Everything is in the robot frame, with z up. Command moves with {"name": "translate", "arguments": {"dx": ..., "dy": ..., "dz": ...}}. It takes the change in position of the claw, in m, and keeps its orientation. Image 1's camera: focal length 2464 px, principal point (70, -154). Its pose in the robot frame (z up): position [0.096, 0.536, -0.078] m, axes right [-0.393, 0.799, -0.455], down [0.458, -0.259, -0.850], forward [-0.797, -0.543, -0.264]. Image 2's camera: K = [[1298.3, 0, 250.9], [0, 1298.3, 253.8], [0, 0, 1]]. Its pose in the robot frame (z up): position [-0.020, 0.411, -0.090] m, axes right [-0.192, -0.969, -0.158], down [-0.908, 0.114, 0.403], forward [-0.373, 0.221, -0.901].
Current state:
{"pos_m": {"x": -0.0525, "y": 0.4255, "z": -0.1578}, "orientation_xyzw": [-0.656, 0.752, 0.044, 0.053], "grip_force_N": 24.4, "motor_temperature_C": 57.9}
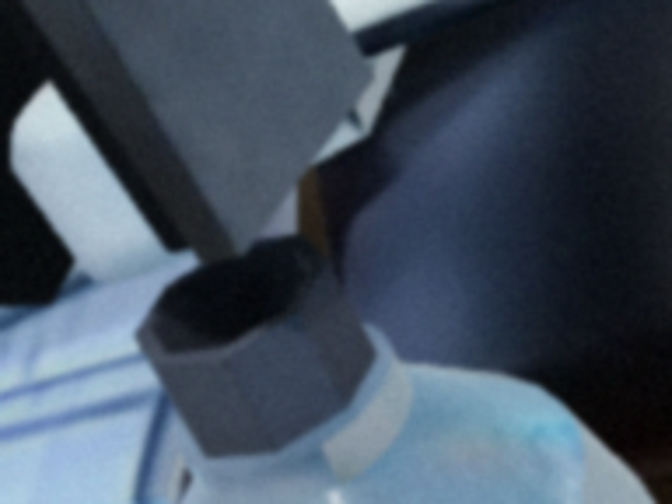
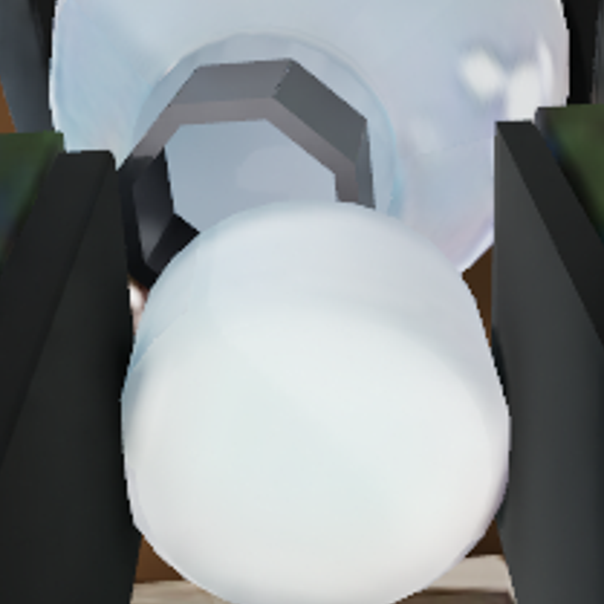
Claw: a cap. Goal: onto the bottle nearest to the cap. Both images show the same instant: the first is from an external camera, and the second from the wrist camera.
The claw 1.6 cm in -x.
{"name": "translate", "arguments": {"dx": -0.0160, "dy": 0.0000, "dz": 0.0000}}
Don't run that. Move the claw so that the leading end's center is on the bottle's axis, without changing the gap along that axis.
{"name": "translate", "arguments": {"dx": 0.0080, "dy": 0.0040, "dz": 0.0000}}
